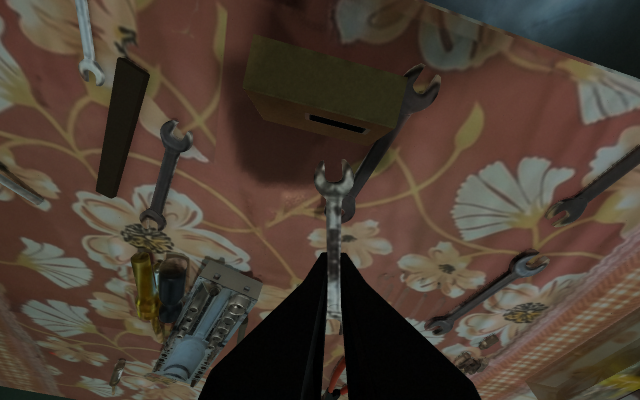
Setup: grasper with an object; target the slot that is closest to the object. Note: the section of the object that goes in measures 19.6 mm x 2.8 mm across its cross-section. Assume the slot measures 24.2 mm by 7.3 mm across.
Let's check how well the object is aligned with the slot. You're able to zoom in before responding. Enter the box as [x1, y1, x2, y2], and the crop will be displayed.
[180, 90, 410, 320]
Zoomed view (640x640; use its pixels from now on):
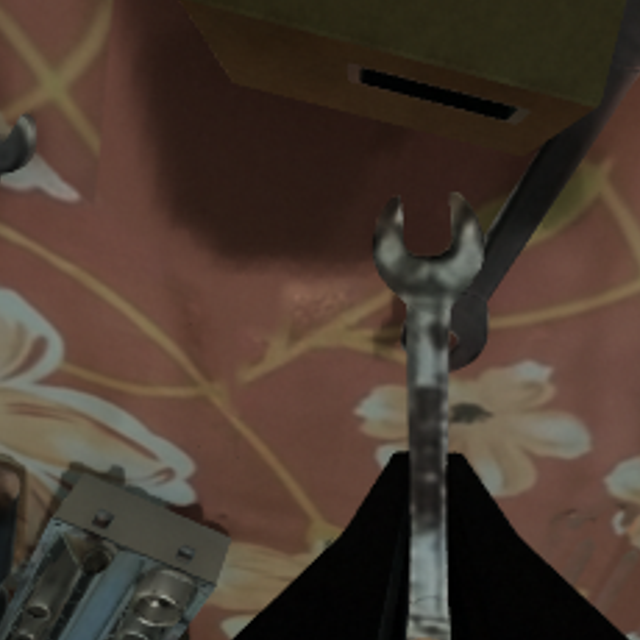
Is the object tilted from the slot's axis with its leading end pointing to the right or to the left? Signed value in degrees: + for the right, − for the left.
-13
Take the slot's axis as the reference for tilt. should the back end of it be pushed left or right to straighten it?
left
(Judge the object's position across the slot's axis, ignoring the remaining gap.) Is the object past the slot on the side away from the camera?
Yes
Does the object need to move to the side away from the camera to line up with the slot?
No
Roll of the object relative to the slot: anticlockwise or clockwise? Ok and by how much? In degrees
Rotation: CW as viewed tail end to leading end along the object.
anticlockwise, 7 degrees
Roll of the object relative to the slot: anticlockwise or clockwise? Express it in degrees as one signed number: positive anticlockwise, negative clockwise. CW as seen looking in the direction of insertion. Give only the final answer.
7
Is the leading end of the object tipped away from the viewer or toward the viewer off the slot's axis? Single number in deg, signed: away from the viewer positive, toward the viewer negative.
-11
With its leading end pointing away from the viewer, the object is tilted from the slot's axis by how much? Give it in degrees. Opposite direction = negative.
-11
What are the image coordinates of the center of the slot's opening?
(436, 95)
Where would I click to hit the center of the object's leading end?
(427, 192)
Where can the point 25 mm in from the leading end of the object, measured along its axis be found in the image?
(426, 331)
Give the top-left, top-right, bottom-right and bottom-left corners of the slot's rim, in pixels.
(360, 66), (519, 108), (506, 120), (359, 83)
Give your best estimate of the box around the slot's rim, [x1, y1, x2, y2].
[359, 66, 519, 120]
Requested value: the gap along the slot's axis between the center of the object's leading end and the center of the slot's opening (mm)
13.0 mm
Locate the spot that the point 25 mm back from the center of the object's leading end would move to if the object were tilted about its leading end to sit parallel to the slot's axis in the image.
(394, 333)
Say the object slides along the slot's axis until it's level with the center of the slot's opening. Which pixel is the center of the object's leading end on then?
(445, 117)
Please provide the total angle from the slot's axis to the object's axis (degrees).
17 degrees
